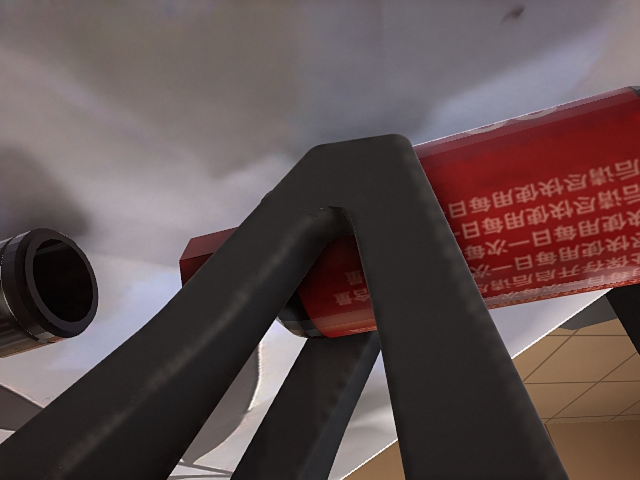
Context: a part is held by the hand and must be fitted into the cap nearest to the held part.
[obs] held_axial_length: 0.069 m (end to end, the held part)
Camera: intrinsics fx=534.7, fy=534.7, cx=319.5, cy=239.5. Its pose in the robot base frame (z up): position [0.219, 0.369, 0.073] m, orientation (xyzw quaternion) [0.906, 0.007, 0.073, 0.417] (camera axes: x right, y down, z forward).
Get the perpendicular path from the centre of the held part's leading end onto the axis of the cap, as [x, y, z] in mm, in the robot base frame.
[-2.0, 4.8, -5.5]
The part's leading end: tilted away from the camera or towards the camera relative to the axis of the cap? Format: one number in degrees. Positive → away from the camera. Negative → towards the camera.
8
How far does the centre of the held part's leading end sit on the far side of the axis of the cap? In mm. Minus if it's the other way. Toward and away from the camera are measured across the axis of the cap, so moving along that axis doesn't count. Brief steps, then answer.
Leading end at [205, 282], cap at [64, 280]
Gap along the axis ≈ 24.3 mm
Pushed straight in, it lands at [78, 321]
Its miss has a component of 0.6 px away from the camera
Scale that way ≈ 3.64 px/mm
Offset = 0.6 / 3.64 = 0.2 mm
So: 0.2
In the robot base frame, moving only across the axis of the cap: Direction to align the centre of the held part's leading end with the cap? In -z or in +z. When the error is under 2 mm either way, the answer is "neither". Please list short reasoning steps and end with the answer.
Move down in the image ≈ -7.5 mm, along [0.26, -0.62, 0.74]
Move away from the camera ≈ -0.2 mm, along [0.28, -0.68, -0.67]
z: -7.5 × 0.74 + -0.2 × -0.67 = -5.4 mm
So: -z
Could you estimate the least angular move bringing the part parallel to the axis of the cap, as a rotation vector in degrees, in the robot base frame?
[-3, 8, -4]
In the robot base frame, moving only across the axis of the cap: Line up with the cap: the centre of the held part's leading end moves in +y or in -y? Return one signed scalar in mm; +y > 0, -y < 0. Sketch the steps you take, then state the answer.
Move down in the image ≈ -7.5 mm, along [0.26, -0.62, 0.74]
Move away from the camera ≈ -0.2 mm, along [0.28, -0.68, -0.67]
y: -7.5 × -0.62 + -0.2 × -0.68 = 4.8 mm
So: 4.8
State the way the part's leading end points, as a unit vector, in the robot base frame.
[-0.89, -0.44, -0.15]
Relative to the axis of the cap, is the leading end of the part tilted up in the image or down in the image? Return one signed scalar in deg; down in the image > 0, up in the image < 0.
-4
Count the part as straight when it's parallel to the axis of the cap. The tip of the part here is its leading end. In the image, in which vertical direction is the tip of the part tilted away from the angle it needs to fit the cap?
Up
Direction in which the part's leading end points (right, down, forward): [-0.93, 0.22, 0.30]
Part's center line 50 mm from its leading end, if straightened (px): [504, 189]
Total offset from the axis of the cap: 7.5 mm
